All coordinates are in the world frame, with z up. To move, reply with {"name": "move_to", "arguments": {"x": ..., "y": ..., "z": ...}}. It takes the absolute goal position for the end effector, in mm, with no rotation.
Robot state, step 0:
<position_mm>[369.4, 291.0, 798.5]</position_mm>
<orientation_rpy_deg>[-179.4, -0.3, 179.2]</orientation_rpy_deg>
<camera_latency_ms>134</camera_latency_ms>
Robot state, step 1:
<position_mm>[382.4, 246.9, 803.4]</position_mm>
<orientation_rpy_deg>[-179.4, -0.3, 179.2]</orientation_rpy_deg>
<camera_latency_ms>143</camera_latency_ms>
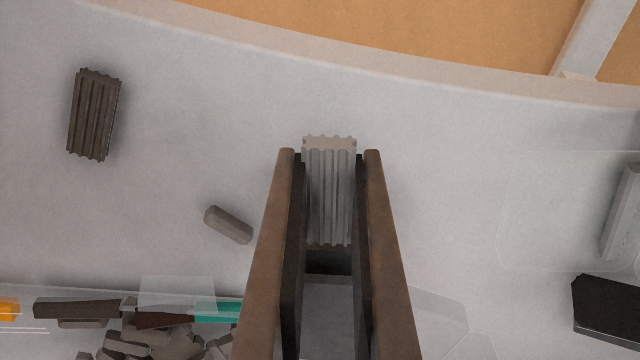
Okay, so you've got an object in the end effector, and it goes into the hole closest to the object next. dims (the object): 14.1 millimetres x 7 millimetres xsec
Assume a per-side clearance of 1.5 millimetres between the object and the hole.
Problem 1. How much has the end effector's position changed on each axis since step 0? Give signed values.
[13.0, -44.1, 4.9]
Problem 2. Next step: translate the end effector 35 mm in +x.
{"name": "move_to", "arguments": {"x": 417.4, "y": 246.9, "z": 803.4}}
